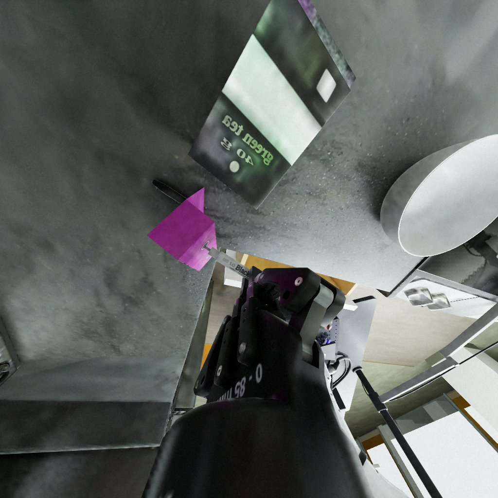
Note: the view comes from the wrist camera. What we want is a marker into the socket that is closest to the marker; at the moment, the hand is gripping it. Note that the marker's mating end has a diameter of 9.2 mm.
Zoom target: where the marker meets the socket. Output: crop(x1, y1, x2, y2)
crop(160, 210, 260, 310)
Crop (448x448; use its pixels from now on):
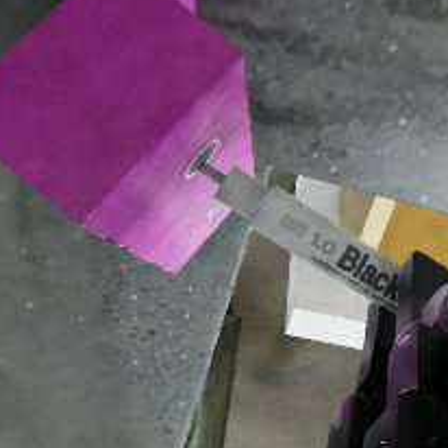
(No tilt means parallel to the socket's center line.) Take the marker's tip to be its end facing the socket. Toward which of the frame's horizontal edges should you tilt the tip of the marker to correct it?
Toward the top edge
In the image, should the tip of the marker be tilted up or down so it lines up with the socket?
up
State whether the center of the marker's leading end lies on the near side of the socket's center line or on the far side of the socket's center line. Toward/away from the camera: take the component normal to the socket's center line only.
Near side
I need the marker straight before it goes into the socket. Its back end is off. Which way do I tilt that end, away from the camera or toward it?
Toward the camera.
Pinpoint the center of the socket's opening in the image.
(202, 158)
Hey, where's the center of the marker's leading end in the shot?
(198, 164)
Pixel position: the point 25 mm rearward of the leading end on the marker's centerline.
(286, 220)
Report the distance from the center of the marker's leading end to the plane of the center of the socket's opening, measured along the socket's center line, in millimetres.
2.1
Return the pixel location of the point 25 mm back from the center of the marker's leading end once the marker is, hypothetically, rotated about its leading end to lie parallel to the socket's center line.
(279, 230)
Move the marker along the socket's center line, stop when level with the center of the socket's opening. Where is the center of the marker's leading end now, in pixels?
(192, 159)
